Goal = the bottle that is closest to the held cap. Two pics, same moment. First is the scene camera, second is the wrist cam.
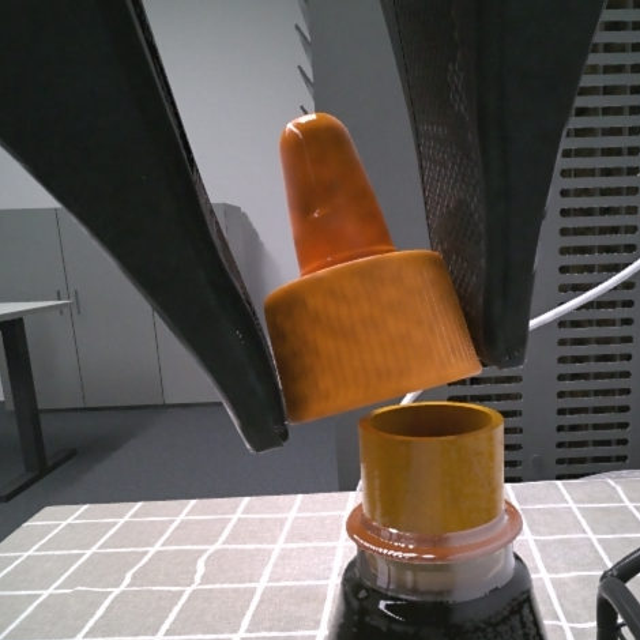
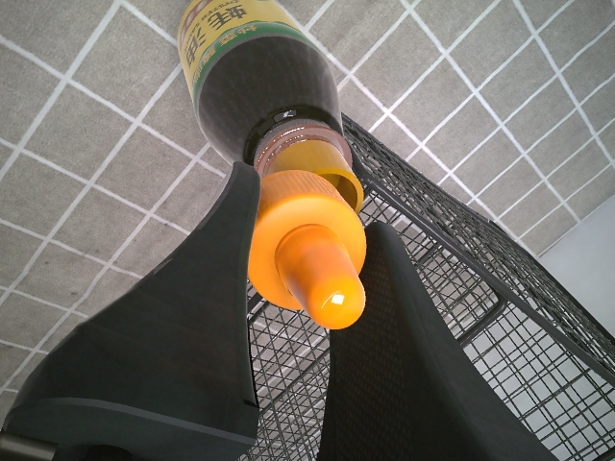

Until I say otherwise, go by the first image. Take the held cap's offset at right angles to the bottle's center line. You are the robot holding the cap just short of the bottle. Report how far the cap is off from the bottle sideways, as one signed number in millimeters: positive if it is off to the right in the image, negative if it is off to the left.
-7 mm
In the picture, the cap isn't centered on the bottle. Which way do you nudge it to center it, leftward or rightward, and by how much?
Rightward, 7 mm
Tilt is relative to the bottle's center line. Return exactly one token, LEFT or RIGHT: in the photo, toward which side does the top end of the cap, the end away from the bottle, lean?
LEFT
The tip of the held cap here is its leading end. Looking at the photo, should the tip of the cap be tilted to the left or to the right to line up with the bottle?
To the left.
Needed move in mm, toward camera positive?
-8 mm
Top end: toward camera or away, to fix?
toward
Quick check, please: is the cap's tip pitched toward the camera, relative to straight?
Yes
